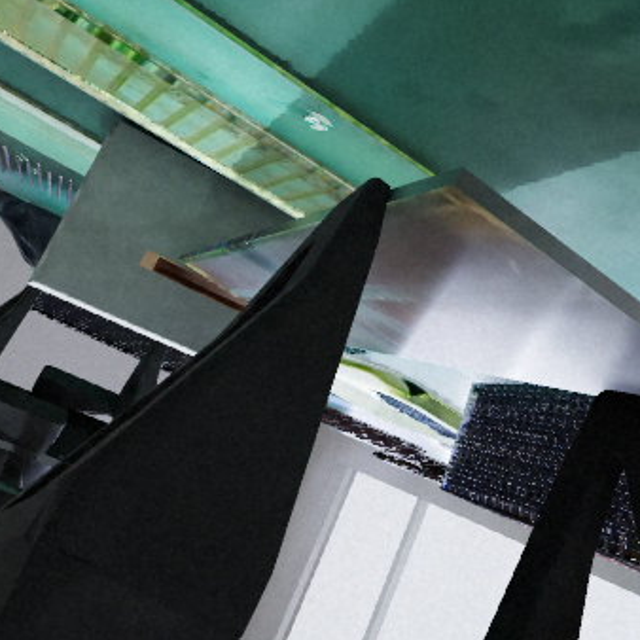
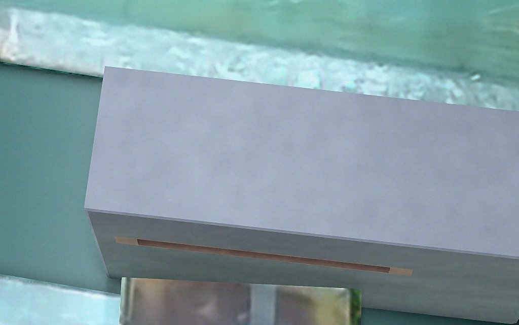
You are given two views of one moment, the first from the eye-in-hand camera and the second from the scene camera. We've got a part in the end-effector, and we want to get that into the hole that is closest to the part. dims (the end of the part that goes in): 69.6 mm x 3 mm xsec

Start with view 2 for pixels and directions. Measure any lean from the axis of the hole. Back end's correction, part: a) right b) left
b
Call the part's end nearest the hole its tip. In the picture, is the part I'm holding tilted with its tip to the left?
Yes
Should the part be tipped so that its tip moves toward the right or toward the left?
Its tip should move toward the right.
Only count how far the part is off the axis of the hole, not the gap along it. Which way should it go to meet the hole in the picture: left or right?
Right
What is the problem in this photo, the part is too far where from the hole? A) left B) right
A
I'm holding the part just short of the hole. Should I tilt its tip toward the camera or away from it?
Toward the camera.
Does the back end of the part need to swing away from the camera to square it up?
Yes
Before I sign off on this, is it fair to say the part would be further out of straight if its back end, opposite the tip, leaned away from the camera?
No
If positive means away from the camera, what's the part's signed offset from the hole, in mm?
+3 mm
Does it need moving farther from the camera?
No.
